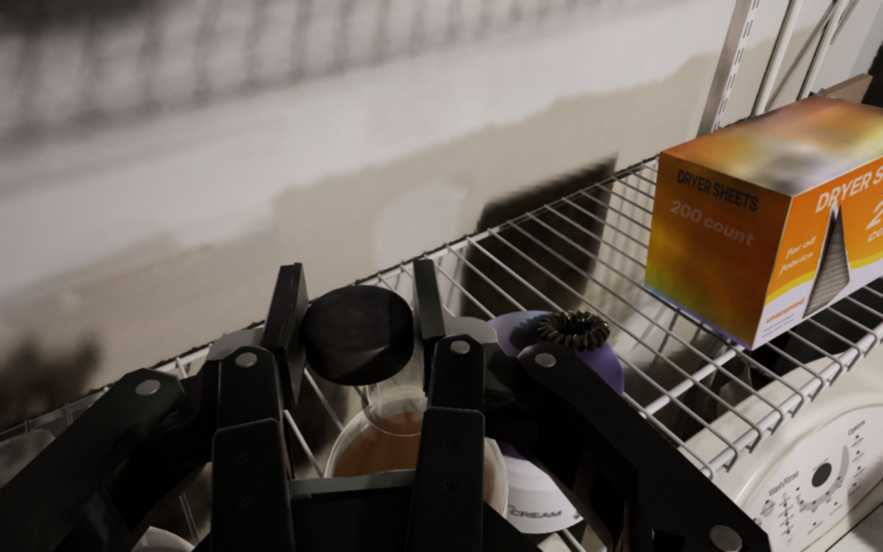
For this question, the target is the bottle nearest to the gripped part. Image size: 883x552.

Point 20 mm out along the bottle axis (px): (400, 322)
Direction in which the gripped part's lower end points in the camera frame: [-0.03, 0.81, 0.59]
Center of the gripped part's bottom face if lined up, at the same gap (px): (401, 337)
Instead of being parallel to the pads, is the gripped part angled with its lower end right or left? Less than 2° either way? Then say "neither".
neither
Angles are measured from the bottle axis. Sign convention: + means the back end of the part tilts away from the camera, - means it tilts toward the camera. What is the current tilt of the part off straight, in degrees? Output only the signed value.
+3
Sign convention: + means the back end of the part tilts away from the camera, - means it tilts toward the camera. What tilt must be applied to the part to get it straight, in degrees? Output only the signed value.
-3
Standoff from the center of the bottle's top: 14.0 mm
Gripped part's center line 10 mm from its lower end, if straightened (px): (356, 321)
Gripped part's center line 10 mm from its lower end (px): (358, 319)
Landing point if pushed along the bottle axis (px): (365, 379)
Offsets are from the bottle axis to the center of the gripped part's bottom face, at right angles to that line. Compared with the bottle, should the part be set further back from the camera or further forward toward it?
Further back
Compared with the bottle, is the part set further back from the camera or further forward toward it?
Further forward
